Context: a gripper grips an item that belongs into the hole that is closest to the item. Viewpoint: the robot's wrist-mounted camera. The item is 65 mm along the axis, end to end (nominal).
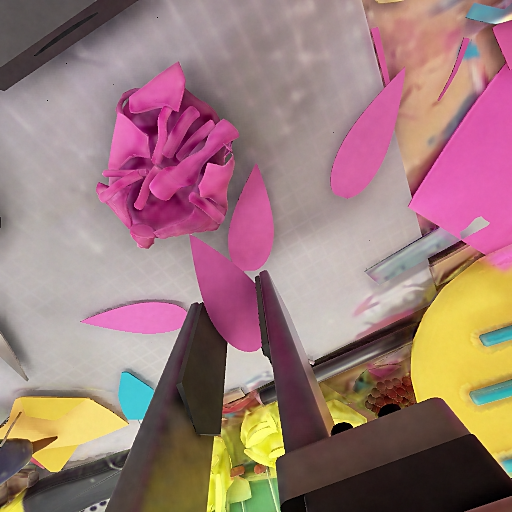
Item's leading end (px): x=189, y=233
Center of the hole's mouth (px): x=64, y=33
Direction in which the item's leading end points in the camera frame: [-0.47, -0.81, -0.35]
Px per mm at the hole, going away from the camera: 2.1
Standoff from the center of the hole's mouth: 77.5 mm
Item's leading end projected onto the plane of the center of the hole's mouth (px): x=66, y=33

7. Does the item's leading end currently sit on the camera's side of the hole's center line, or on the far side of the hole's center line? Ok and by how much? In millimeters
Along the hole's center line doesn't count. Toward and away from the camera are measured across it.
Far side, 0.3 mm

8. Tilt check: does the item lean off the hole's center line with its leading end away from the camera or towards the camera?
Towards

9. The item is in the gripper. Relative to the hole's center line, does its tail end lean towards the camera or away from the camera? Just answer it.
Away

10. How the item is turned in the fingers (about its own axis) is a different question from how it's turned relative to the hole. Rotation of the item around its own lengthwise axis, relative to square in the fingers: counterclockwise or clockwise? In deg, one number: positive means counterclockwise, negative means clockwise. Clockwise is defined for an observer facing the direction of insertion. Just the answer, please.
-21

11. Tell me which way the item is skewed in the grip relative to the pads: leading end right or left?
Left
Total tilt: 5°
